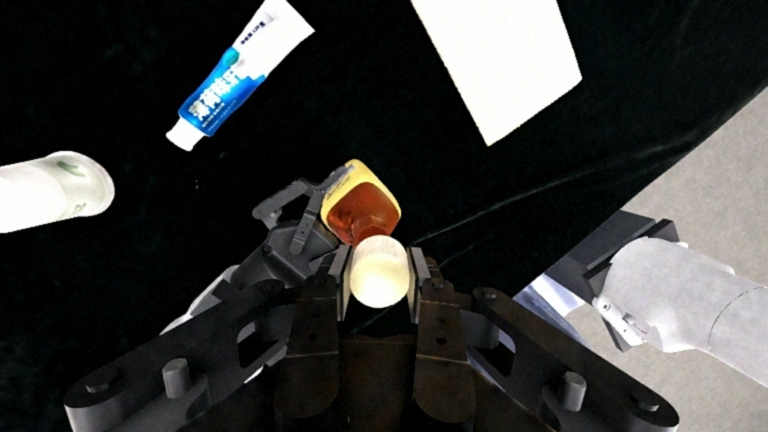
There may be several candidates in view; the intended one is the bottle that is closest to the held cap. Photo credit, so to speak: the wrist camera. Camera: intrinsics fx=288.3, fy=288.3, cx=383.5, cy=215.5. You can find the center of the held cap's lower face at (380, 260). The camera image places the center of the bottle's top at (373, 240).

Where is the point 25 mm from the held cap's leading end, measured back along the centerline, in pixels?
(379, 282)
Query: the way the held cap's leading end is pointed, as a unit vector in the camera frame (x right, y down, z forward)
[0.00, -0.28, 0.96]
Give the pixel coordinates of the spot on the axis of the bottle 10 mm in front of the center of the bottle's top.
(375, 246)
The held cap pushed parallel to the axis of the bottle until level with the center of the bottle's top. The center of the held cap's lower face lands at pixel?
(373, 240)
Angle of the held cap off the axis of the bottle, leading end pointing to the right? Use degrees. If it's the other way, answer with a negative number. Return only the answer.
9
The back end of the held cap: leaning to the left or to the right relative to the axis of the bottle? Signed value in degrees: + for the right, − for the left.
-9
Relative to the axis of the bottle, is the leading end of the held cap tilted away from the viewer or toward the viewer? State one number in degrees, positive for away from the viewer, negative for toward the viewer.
4
